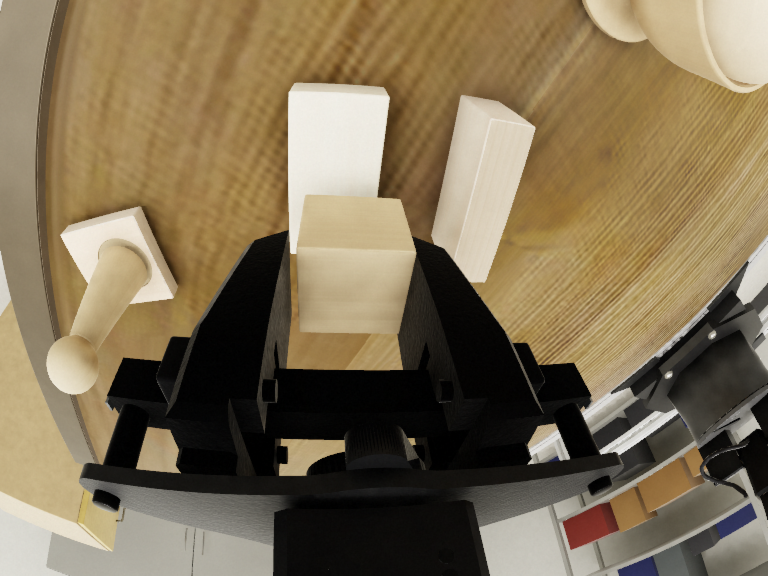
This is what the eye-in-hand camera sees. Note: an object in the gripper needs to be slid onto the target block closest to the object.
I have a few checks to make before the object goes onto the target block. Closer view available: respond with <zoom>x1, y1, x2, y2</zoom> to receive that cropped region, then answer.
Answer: <zoom>190, 0, 590, 400</zoom>
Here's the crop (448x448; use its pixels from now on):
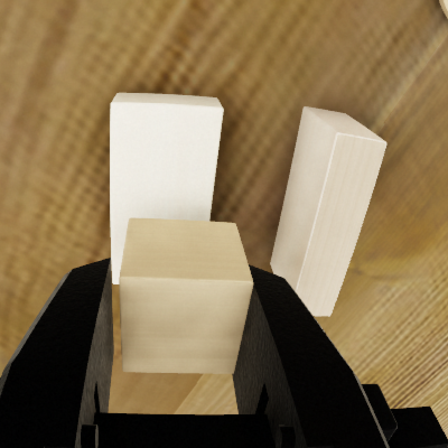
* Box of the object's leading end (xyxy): [128, 216, 236, 305]
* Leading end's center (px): [179, 264]
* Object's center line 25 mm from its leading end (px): [182, 323]
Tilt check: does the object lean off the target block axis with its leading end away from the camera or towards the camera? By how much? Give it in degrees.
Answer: Away, 1°
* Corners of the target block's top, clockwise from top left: [109, 101], [224, 107], [202, 287], [111, 285]
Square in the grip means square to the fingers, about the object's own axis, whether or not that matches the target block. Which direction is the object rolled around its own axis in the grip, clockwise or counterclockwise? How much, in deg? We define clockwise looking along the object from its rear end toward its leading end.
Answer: 0°
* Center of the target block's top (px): [160, 204]
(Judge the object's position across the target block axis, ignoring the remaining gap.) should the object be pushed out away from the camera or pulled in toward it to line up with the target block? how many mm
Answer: pulled in toward the camera, 11 mm
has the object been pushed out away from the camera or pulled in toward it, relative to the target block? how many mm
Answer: pushed out away from the camera, 11 mm
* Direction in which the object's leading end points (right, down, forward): [-0.10, -0.65, 0.75]
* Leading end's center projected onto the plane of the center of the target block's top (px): [177, 236]
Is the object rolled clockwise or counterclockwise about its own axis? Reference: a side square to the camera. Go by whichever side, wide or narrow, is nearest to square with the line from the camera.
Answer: Clockwise
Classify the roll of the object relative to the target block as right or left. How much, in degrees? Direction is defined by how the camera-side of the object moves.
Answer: 0°
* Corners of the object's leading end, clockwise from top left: [128, 216], [236, 221], [222, 305], [128, 302]
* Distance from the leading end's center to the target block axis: 12 mm
